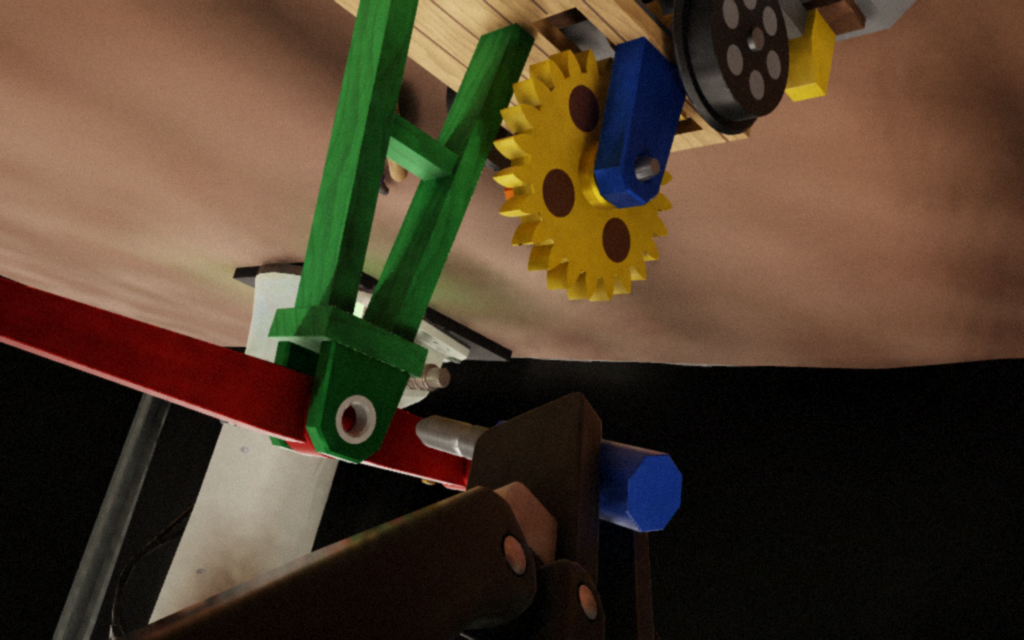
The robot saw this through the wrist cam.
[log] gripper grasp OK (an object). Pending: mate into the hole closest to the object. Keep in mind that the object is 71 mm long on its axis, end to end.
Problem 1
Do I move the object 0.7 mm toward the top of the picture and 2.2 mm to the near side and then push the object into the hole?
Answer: Not yet. That move goes the wrong way. Tilt the object's tail end 5° toward the top of the picture and 8° to the far side, pivoting on its leading end. Move the object 0.7 mm toward the top of the picture and 2.2 mm to the far side. Then push it straight in.
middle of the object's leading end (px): (424,428)
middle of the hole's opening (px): (355,419)
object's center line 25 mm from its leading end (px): (488,446)
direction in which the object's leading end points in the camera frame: [-0.59, -0.04, 0.81]
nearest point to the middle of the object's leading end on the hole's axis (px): (432,426)
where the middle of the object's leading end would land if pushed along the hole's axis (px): (348,421)
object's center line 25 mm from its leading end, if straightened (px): (503,436)
